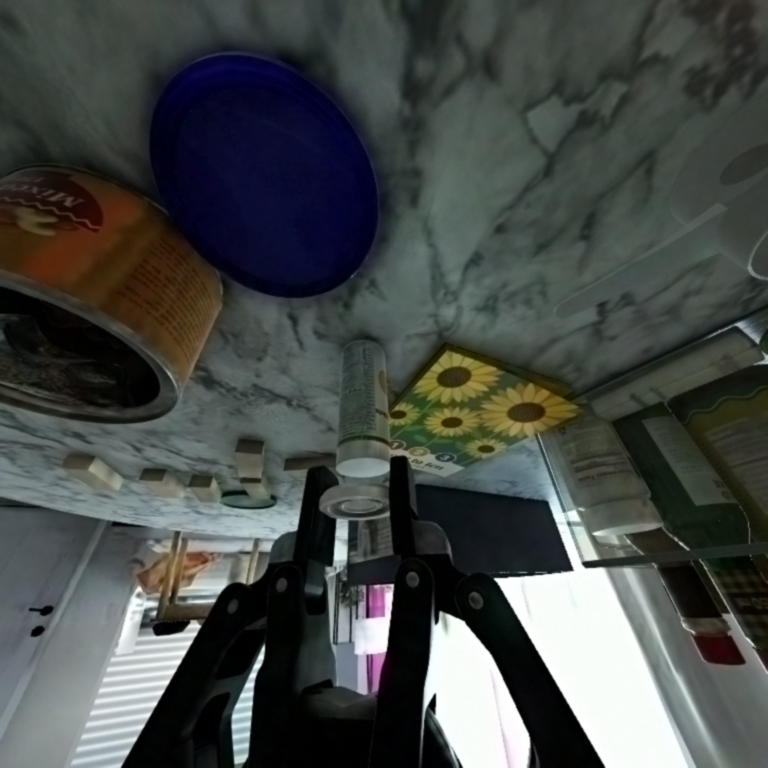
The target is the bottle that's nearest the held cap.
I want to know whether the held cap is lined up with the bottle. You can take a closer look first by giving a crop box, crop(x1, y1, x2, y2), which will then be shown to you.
crop(280, 380, 430, 530)
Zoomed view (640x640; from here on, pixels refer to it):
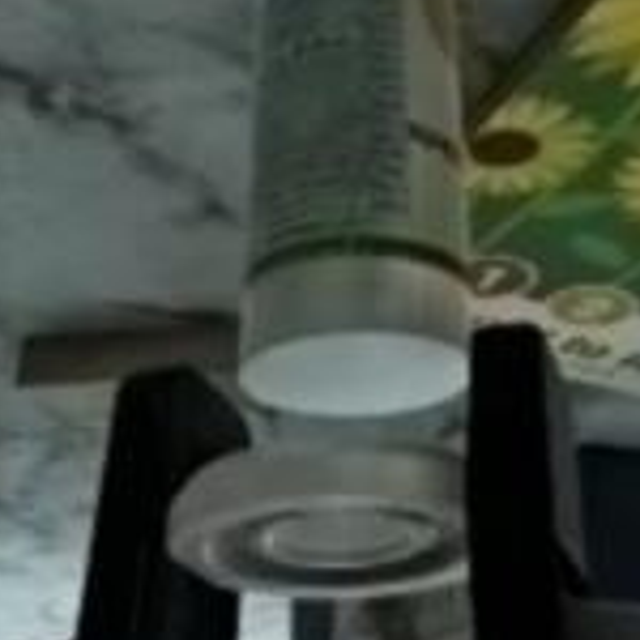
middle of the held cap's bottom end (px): (341, 492)
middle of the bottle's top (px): (357, 378)
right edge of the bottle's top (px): (476, 376)
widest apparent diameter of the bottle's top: 239 px
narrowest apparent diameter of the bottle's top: 85 px
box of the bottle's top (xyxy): [237, 332, 476, 417]
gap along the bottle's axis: 18.4 mm
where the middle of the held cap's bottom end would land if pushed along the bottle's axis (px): (342, 321)
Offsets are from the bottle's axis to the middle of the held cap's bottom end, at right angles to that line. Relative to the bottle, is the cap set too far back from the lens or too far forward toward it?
Too far forward toward the lens, 17.8 mm.
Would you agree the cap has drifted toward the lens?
Yes
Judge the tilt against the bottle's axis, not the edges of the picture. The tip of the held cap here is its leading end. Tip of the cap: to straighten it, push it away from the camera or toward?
Toward
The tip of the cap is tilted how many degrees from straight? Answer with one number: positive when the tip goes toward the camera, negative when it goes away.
-3°
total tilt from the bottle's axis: 3°
